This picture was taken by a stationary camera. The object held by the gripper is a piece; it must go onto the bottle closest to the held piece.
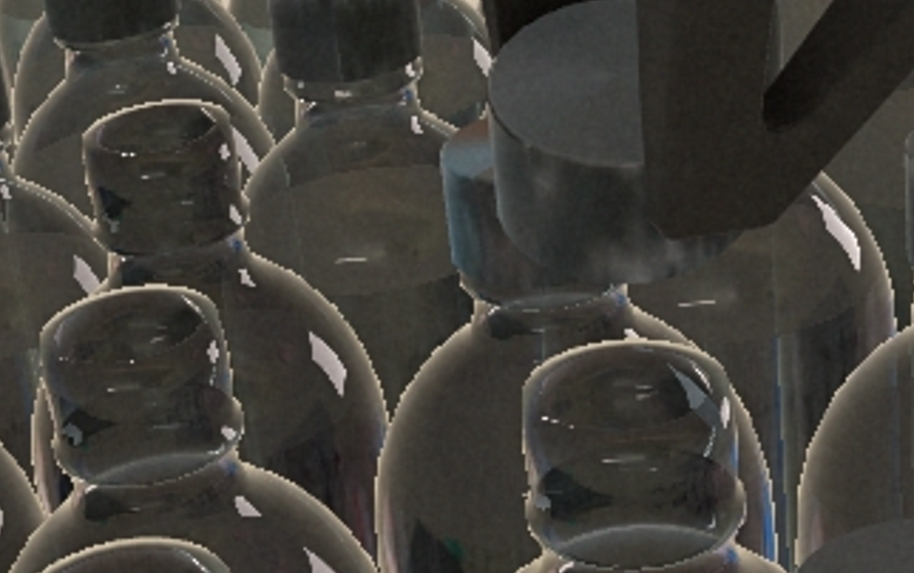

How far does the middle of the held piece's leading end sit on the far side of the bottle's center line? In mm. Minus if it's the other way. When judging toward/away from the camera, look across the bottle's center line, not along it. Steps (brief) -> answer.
Bottom at [624, 195], bottle at [624, 387]
Gap along the axis ≈ 29.2 mm
Pushed straight on, it lands at [643, 424]
Its miss has a component of 38.8 px towards the camera
Scale that way ≈ 4.28 px/mm
Offset = 38.8 / 4.28 = 9.1 mm
Answer: -9.1
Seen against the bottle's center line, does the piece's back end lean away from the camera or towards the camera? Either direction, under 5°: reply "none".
Towards
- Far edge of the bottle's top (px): [621, 338]
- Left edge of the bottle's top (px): [520, 394]
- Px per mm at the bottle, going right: 8.5
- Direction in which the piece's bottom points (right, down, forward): [0.15, 0.73, 0.66]
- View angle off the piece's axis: 48°
